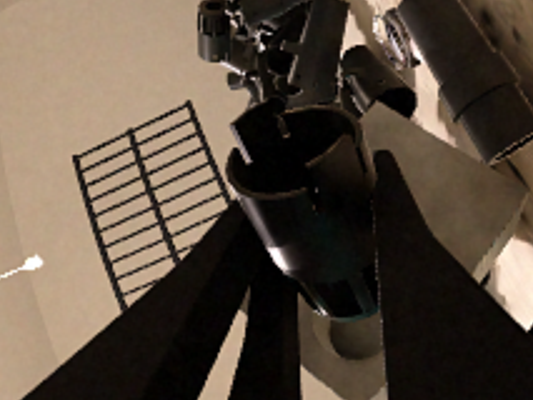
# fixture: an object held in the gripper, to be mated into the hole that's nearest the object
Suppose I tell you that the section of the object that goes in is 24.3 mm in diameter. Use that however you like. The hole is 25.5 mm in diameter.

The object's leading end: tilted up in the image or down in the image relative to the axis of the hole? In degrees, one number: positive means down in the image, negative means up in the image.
21

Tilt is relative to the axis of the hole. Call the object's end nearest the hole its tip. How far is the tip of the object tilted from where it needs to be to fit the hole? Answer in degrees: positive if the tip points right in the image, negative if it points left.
+8°

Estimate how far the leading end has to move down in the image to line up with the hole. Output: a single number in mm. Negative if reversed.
1.0
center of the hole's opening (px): (355, 318)
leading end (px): (352, 281)
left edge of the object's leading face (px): (305, 285)
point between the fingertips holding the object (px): (330, 178)
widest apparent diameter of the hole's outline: 87 px
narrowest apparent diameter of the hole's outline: 81 px

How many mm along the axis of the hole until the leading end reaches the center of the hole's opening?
Can't tell exactly when looking along the axis: about 30 to 47 mm. A look from the side would help.
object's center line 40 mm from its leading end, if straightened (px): (311, 214)
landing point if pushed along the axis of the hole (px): (374, 315)
